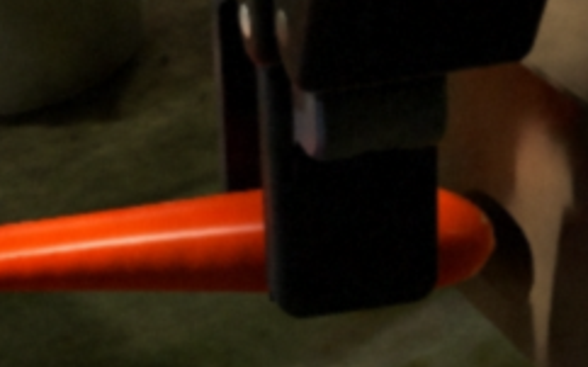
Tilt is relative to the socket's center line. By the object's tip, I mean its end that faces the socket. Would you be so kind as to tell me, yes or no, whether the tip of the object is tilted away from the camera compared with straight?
No
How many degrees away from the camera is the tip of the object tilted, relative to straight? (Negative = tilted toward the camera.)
-4°
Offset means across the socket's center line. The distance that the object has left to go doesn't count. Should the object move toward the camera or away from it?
away
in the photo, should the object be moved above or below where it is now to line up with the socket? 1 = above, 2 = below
2
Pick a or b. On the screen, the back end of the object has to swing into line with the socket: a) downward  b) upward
a
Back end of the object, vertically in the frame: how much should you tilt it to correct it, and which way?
4°, down
